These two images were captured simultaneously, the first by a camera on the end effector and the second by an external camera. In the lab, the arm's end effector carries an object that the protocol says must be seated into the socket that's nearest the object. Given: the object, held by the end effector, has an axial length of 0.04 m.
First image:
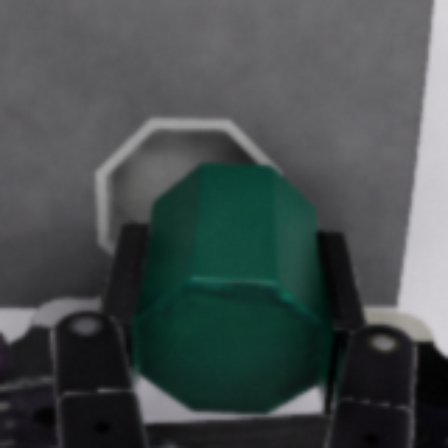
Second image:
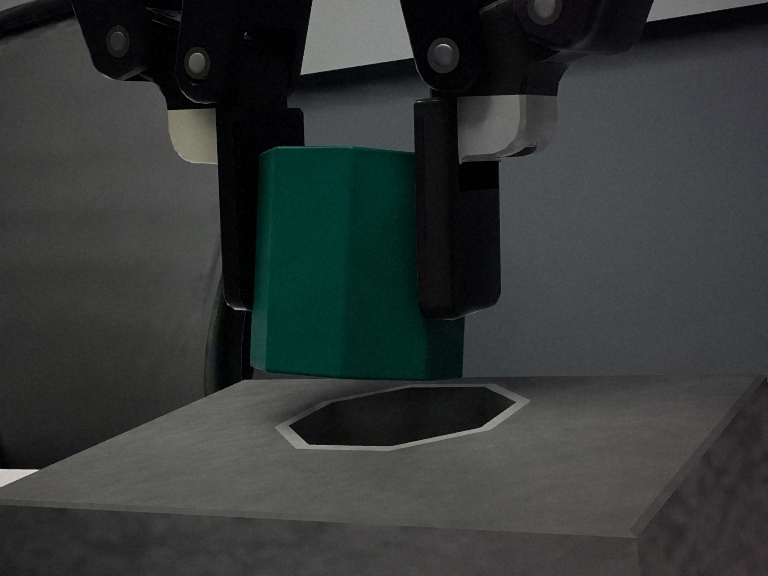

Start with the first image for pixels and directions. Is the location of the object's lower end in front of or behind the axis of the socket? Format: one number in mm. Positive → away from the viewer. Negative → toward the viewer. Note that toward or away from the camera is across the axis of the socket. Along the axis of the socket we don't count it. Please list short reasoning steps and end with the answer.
The first image: leading end at [233, 231], socket at [188, 208]
The second image: leading end at [355, 372], socket at [401, 414]
Let g be the gap along the axis, d the offset away from the first image's camera, and s the offset to the right in the first image
s ≈ 9.6 mm
In the first image it looks 6.1 mm out along the axis: 0.4 g + 0.92 d - 0.06 s = 6.1
In the second image it looks 8.7 mm out along the axis: 0.97 g + 0.22 d + 0.08 s = 8.7
Solving: g = 7.2 mm, d = 4.1 mm
=> +4.1
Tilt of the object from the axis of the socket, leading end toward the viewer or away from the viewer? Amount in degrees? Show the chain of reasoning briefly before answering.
If it were straight, the object would be seen about 25° from end-on
It's seen about 37° from end-on
Its back end leans 37 - 25 = 12° away from the viewer, so its leading end points toward the viewer
=> Toward, 12 degrees
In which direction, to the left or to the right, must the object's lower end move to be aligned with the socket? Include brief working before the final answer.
Leading end at [233, 231], socket at [188, 208]
Gap along the axis ≈ 7.2 mm
Pushed straight in, it lands at [231, 218]
Its miss has a component of 40.7 px to the right
Scale that way ≈ 4.24 px/mm
Offset = 40.7 / 4.24 = 9.6 mm
=> Left
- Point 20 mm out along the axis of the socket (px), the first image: [191, 245]
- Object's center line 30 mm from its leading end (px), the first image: [230, 320]
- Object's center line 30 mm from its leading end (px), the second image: [363, 211]
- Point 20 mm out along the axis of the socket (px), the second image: [387, 305]
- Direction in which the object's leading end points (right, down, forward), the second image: [-0.05, 1.00, -0.01]
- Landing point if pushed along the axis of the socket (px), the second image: [360, 410]
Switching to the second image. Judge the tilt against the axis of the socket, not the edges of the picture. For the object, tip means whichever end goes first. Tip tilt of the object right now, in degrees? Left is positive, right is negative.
+10°
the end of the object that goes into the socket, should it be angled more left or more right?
right
